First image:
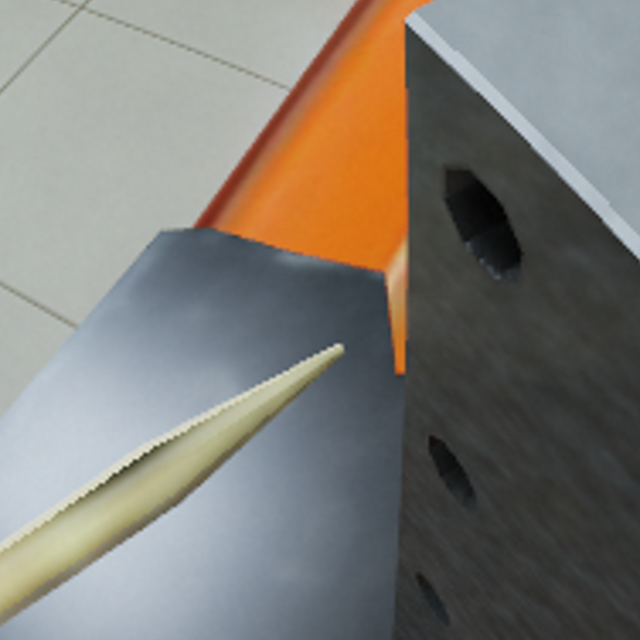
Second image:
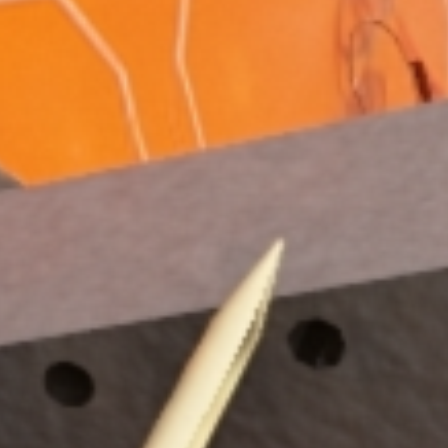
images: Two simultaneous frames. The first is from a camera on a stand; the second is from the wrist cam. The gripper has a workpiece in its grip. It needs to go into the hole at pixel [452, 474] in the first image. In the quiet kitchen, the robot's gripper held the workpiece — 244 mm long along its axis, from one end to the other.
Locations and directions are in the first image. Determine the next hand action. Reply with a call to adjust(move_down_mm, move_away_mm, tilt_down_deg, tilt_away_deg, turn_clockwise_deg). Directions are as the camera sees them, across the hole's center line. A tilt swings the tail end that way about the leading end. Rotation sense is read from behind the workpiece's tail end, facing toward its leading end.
adjust(11.6, -4.6, -5, -3, 0)

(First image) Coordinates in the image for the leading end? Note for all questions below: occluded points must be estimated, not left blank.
[342, 348]

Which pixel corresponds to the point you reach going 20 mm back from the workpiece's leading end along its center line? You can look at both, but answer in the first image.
[115, 506]

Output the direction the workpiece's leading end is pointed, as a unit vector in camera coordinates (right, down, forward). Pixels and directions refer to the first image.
[0.82, -0.57, -0.03]

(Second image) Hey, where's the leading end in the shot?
[279, 242]

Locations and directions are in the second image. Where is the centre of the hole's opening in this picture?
[316, 343]

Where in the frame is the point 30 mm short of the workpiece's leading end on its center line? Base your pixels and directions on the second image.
[188, 420]

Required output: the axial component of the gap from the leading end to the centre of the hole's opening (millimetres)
1.0 mm

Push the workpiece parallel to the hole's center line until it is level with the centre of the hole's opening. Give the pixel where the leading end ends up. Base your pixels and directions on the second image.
[282, 237]

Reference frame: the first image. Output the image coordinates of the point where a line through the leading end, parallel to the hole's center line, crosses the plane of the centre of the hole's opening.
[354, 341]
